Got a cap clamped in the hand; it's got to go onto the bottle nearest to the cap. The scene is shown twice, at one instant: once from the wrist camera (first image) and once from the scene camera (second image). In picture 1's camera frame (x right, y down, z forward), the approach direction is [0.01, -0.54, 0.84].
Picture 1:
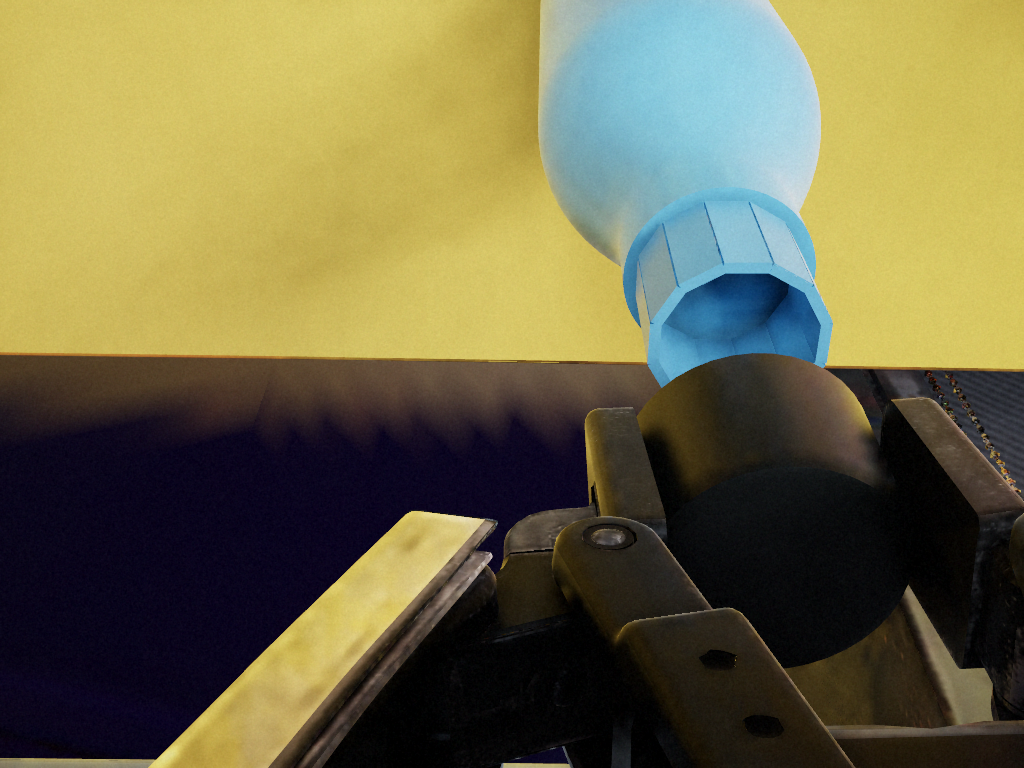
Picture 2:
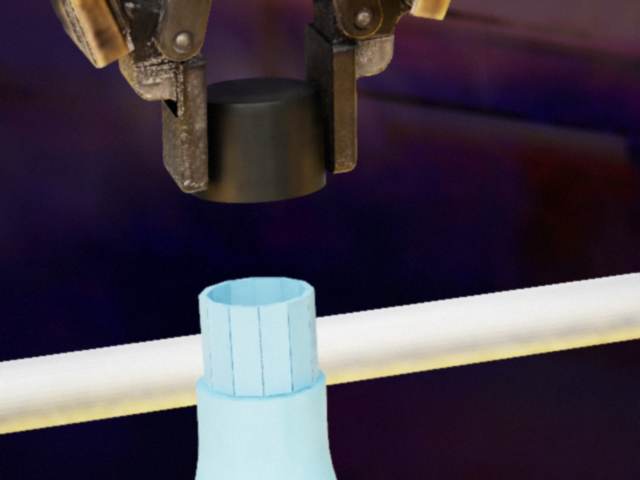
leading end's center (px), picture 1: (745, 457)
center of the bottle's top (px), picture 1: (739, 344)
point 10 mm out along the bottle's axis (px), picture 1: (748, 375)
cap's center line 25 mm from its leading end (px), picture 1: (777, 567)
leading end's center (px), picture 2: (258, 186)
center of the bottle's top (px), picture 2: (256, 291)
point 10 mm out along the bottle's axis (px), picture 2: (254, 256)
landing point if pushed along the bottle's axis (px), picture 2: (264, 287)
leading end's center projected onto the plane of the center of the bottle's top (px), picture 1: (718, 359)
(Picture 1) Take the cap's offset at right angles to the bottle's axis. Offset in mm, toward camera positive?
-2 mm
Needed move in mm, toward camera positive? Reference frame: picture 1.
2 mm
